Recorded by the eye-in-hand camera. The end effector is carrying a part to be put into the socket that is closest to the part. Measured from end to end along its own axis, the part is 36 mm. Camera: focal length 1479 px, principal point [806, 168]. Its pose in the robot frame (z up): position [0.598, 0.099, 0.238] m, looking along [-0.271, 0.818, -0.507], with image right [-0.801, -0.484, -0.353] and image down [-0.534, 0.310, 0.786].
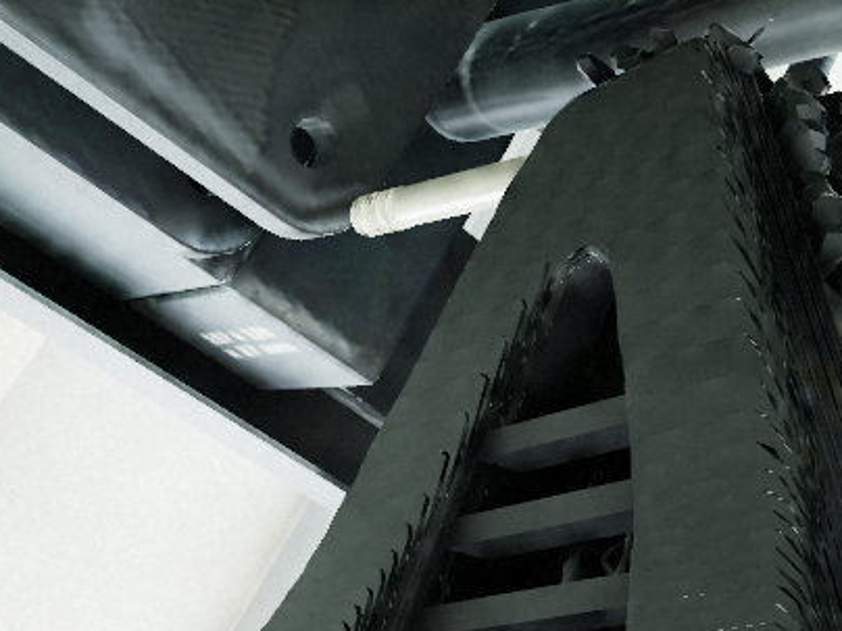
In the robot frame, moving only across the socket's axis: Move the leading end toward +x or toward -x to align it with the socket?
+x
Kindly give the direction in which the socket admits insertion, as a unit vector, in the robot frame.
[0.30, 0.95, 0.00]
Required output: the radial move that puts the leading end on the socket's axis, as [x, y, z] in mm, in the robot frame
[6.3, -2.0, -3.0]
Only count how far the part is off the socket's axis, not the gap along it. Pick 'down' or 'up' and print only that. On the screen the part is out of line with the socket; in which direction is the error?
down
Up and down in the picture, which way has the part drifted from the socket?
Down
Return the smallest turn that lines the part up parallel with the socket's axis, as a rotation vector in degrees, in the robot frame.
[-1, 0, 0]
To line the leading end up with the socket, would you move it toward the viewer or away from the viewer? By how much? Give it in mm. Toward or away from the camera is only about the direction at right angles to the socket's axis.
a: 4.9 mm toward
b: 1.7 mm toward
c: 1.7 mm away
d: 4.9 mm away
b
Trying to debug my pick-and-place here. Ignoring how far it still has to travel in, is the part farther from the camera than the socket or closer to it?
Farther
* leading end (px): [365, 216]
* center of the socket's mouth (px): [314, 143]
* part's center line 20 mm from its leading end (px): [502, 183]
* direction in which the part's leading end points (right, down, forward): [-0.71, 0.15, 0.69]
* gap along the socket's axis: 1.5 mm
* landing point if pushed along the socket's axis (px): [357, 218]
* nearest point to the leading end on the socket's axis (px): [323, 140]
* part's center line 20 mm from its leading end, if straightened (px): [498, 186]
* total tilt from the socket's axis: 1°
